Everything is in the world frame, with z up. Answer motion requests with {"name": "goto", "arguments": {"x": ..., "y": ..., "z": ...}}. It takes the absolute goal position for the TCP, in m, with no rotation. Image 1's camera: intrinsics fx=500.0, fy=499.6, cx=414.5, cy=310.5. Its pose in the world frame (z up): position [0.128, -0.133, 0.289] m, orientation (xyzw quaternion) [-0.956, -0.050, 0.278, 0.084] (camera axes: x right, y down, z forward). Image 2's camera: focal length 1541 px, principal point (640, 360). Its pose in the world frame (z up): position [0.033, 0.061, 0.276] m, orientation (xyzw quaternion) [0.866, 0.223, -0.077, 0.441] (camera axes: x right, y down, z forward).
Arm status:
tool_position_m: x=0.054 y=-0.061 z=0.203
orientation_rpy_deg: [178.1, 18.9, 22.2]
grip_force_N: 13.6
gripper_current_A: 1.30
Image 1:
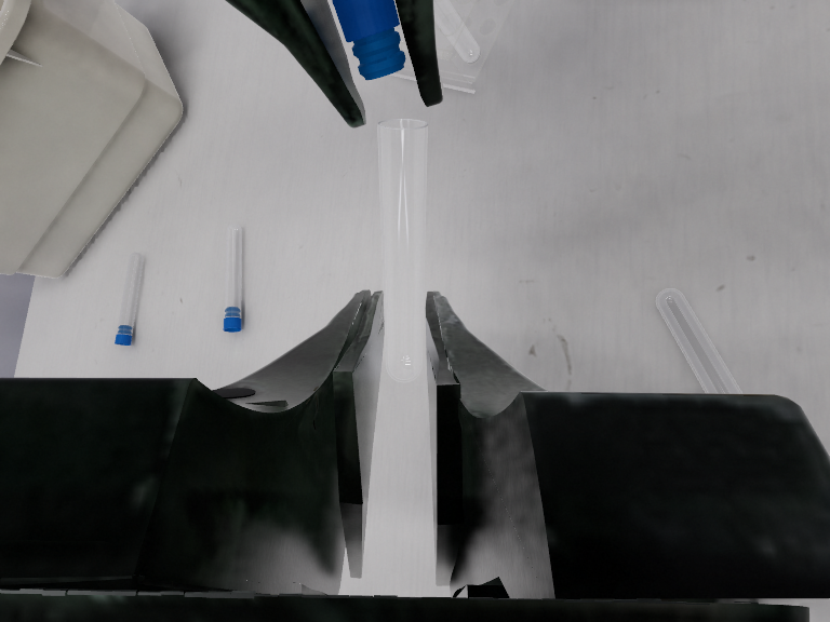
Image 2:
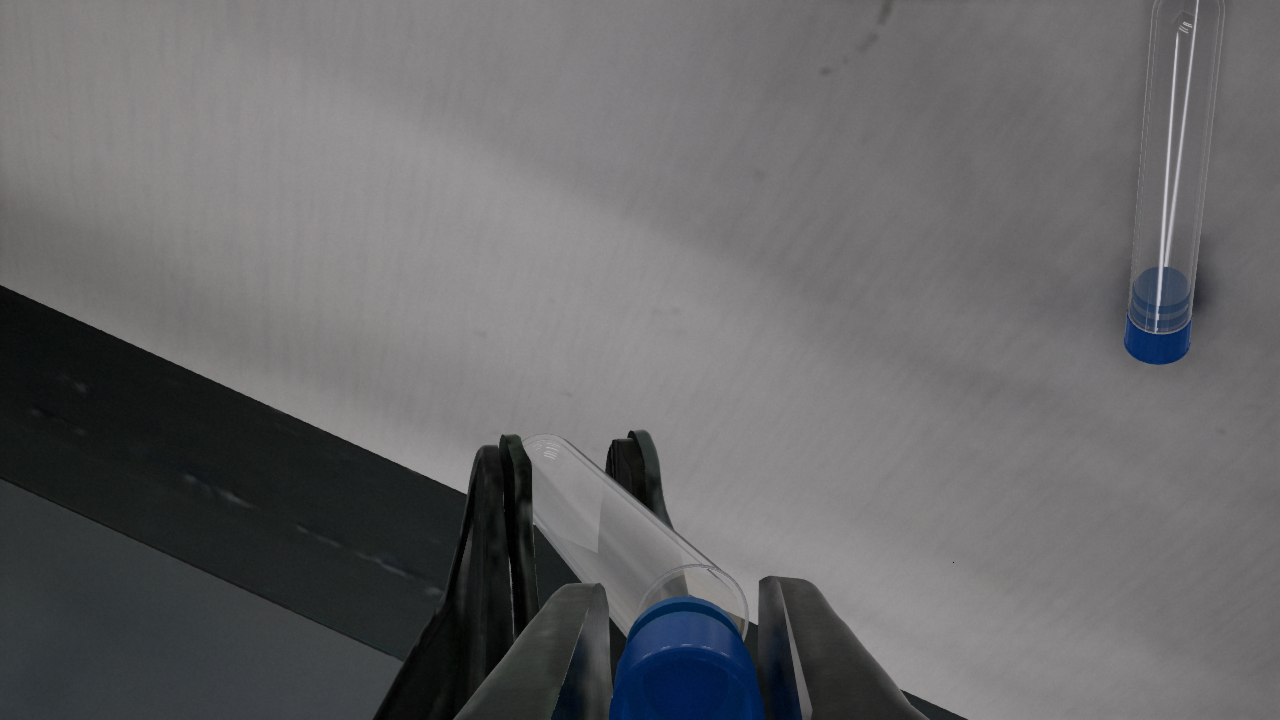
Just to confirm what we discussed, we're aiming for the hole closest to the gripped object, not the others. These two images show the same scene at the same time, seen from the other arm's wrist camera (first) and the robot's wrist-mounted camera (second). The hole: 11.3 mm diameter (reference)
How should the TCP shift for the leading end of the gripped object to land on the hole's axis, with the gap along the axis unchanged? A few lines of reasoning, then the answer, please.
Now at x=0.054 y=-0.061 z=0.203
Move by x=0.004 y=0.000 z=-0.001
x: 0.054 + 0.004 = 0.058
y: -0.061 + 0.000 = -0.061
z: 0.203 - 0.001 = 0.202
Final answer: {"name": "goto", "arguments": {"x": 0.058, "y": -0.061, "z": 0.202}}
